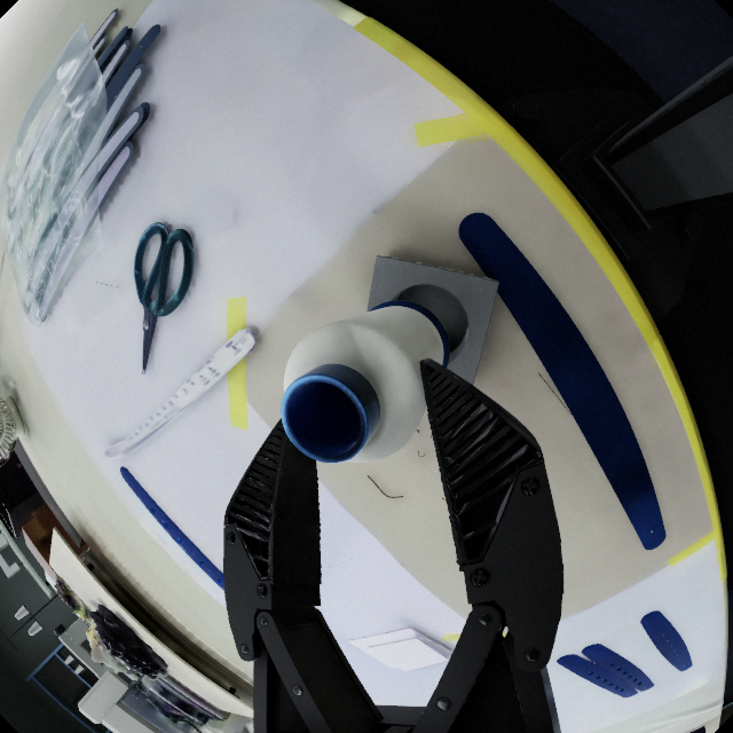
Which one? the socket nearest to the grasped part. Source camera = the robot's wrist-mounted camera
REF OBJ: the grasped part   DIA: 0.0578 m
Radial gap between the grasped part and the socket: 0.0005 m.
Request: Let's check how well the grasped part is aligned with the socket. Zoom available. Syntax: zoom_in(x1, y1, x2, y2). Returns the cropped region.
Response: zoom_in(240, 190, 510, 460)
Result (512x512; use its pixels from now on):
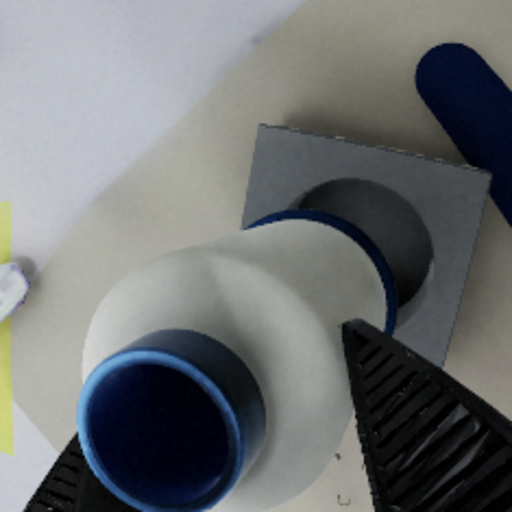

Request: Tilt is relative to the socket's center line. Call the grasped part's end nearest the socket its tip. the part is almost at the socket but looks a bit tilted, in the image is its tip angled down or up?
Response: its tip is angled down.

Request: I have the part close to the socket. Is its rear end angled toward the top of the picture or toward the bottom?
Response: Top

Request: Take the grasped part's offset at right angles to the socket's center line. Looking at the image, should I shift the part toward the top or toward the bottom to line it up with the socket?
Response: Shift it toward the top of the image.

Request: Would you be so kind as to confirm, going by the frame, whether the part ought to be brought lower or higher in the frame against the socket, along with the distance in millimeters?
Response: Higher, 7.3 mm

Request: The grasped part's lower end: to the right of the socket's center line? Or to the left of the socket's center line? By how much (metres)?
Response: 0.0107 m left

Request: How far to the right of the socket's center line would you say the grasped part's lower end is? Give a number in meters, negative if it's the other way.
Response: -0.0107
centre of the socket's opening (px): [350, 261]
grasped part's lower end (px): [304, 302]
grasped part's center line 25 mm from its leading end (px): [285, 319]
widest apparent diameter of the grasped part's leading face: 186 px
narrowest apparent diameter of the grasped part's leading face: 177 px
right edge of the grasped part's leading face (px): [398, 309]
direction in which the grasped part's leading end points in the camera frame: [0.30, -0.23, 0.93]
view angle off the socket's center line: 12 degrees
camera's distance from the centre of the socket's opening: 23.5 cm

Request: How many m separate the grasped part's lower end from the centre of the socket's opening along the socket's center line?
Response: Hard to tell from nearly end-on: about 0.0250 to 0.0490 m. A look from the side would settle it.
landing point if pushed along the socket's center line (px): [320, 279]
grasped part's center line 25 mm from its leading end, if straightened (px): [288, 323]
